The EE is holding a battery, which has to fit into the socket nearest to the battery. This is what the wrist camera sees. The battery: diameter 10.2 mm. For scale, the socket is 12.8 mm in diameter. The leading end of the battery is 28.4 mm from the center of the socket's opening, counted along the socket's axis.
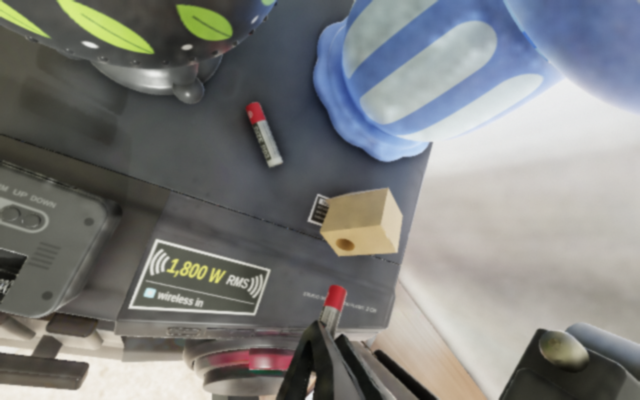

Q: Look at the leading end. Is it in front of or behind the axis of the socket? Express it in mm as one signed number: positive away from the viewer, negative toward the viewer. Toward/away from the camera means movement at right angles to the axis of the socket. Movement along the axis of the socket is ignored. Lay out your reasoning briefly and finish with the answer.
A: Leading end at [339, 287], socket at [345, 244]
Gap along the axis ≈ 28.4 mm
Pushed straight in, it lands at [350, 246]
Its miss has a component of 0.5 px away from the viewer
Scale that way ≈ 0.86 px/mm
Offset = 0.5 / 0.86 = 0.6 mm
So: 0.6
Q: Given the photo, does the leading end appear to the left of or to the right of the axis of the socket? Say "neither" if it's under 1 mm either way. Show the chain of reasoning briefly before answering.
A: Leading end at [339, 287], socket at [345, 244]
Gap along the axis ≈ 28.4 mm
Pushed straight in, it lands at [350, 246]
Its miss has a component of 5.8 px to the right
Scale that way ≈ 1.58 px/mm
Offset = 5.8 / 1.58 = 3.7 mm
So: right
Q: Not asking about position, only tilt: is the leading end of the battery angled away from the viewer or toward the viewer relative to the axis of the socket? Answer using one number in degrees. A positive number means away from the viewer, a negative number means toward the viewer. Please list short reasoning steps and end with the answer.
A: If it were straight, the battery would be seen about 65° from end-on
It's seen about 66° from end-on
Its tail end leans 66 - 65 = 1° away from the viewer, so its leading end points toward the viewer
So: -1
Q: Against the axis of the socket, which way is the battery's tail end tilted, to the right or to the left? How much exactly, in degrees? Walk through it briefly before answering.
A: Leading end at [339, 287]
30 mm back along its center line: [322, 341]
If it were straight, that would be at [323, 341]
The difference has a component of 1.3 px to the left
At about 2.02 px/mm, that's 1.3 / 2.02 = 0.6 mm
Its tail end leans asin(0.6 / 30) = 1° that way, so its leading end points to the right
So: left, 1°
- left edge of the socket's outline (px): [335, 241]
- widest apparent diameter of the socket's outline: 20 px
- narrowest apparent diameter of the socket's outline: 11 px
